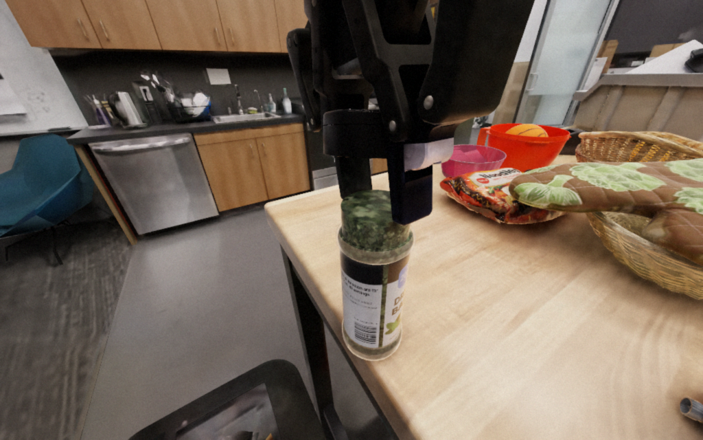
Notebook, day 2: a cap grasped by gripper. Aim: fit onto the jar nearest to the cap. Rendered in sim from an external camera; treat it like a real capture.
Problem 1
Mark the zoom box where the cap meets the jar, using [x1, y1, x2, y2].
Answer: [250, 80, 450, 280]
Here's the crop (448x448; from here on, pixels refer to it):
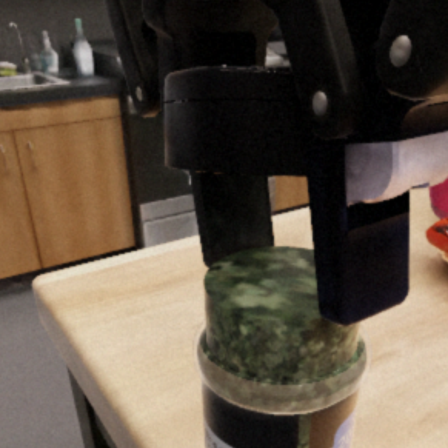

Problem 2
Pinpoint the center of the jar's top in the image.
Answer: (283, 279)

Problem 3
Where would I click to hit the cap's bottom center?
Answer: (270, 168)

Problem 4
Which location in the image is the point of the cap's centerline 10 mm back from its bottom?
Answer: (272, 123)

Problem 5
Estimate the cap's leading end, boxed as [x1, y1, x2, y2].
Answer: [165, 162, 378, 176]

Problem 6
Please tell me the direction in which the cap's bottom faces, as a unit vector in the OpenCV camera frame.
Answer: [-0.03, 0.95, 0.32]

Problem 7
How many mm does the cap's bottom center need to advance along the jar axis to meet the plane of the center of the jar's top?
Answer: 28.1 mm

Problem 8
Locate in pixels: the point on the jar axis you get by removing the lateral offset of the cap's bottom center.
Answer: (287, 171)

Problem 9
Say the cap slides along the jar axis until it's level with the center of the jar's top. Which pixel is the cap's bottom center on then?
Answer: (268, 274)

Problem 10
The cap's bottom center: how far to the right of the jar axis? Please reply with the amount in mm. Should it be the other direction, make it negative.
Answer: -3.9

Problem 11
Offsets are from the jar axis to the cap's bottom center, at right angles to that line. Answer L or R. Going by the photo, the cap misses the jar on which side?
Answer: L

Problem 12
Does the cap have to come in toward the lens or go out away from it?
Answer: in

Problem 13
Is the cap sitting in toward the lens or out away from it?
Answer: out

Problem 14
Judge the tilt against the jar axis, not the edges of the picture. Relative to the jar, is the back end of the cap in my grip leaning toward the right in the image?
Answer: Yes

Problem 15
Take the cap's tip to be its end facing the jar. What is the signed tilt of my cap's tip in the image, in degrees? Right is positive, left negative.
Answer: -2°

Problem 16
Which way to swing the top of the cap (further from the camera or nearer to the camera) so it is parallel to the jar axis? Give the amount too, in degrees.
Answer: nearer, 13°

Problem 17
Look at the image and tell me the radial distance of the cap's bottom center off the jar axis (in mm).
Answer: 4.5 mm
